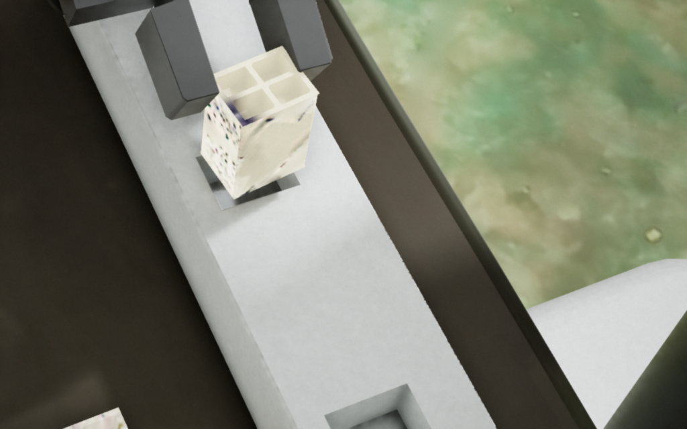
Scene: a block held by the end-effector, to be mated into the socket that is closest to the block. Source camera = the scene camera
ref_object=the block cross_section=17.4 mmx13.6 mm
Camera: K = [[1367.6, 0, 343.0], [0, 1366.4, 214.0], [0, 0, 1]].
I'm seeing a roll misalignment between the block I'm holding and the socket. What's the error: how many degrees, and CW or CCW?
8° CCW
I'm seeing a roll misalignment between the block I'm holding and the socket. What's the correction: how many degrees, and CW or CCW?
8° CW
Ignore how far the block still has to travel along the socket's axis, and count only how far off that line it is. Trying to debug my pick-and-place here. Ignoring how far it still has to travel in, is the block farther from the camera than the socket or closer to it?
Closer
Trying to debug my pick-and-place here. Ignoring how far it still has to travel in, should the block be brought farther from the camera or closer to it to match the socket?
Farther
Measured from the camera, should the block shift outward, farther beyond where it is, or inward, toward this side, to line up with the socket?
Outward
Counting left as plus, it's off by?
-0.7 mm
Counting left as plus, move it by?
0.7 mm
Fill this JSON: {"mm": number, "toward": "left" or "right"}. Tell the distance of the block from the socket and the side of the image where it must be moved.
{"mm": 0.7, "toward": "left"}
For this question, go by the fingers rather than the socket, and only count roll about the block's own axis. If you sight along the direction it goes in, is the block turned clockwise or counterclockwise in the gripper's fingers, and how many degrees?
Counterclockwise, 9 degrees
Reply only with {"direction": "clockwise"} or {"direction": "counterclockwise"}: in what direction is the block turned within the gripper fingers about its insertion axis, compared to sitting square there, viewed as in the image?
{"direction": "counterclockwise"}
